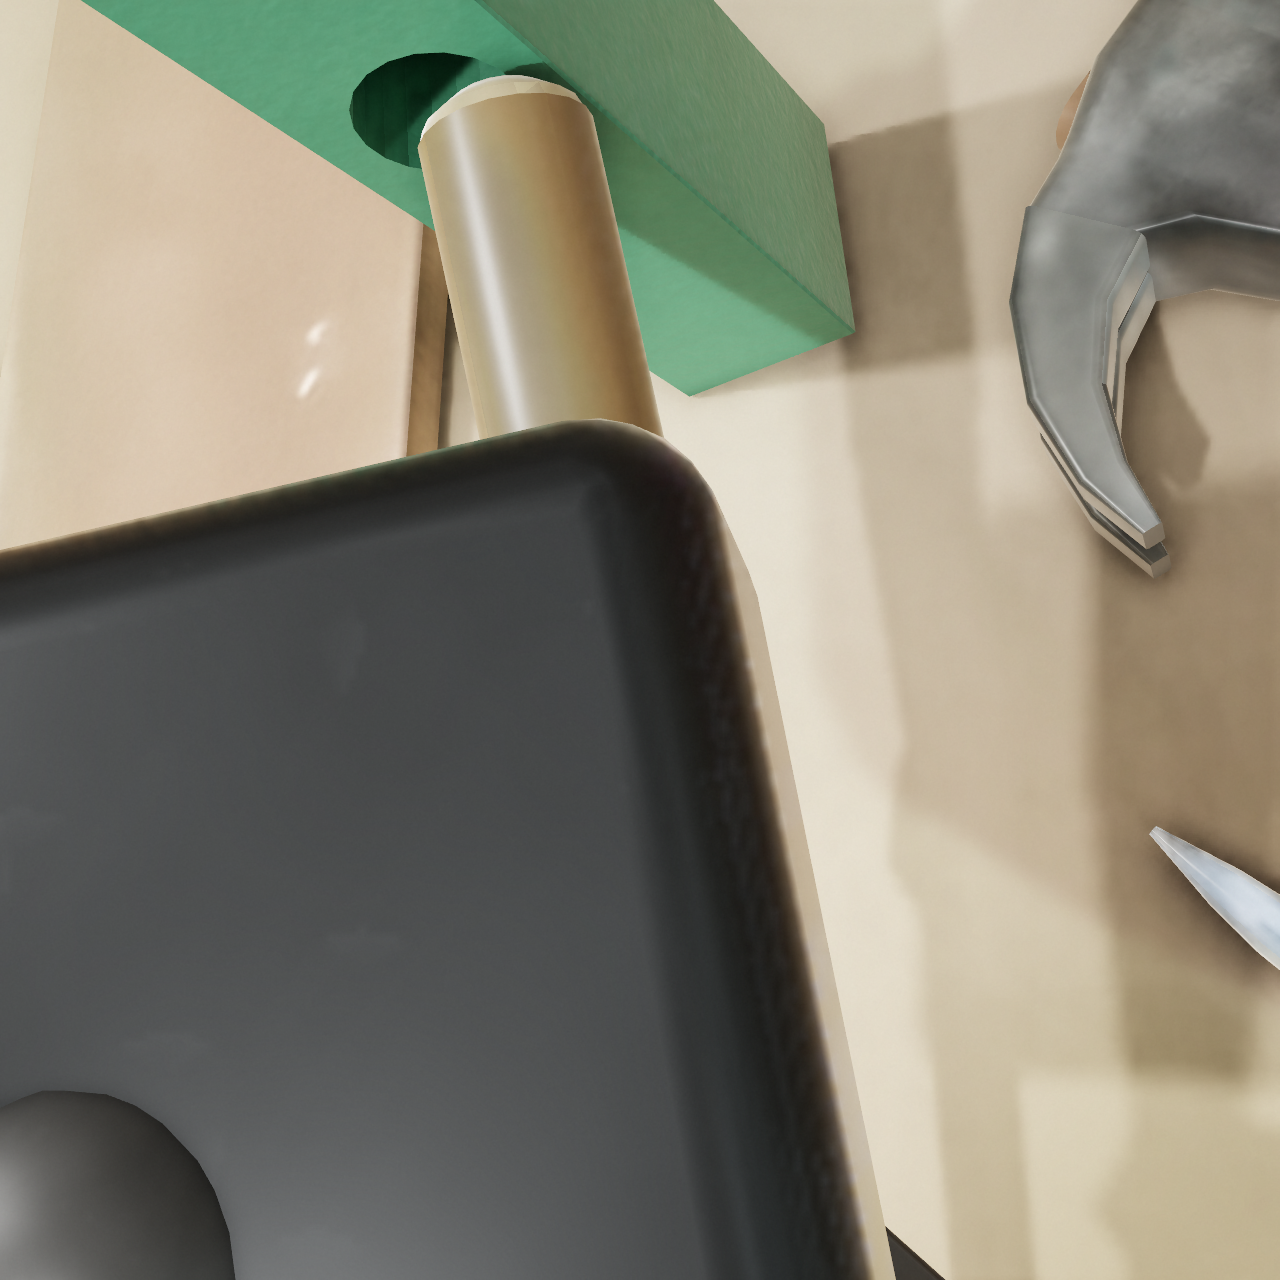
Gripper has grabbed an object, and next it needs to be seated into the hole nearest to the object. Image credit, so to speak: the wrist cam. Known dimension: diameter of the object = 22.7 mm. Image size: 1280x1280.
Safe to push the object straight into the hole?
Not yet. Swing the object's rear end 8.5° left and 12.8° towards the camera, pivoting on its leading end. Move the object 7.7 mm left and 7.0 mm away from the camera. Then slide it straight in.
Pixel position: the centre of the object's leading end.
[497, 97]
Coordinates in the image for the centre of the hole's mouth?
[439, 115]
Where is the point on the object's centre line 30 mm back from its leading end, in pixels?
[545, 320]
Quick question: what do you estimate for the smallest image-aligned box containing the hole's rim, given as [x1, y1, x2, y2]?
[350, 53, 526, 170]
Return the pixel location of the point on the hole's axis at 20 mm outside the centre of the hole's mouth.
[446, 244]
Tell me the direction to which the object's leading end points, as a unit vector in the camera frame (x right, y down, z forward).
[-0.21, -0.97, 0.06]
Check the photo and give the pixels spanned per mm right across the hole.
7.5
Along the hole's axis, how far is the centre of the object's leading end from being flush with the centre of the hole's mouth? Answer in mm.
3.0 mm
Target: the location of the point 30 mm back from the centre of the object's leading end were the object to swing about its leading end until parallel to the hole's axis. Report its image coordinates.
[510, 301]
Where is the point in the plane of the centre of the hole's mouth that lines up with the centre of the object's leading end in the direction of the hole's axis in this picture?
[495, 78]
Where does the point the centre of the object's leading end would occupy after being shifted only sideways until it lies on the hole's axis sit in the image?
[440, 133]
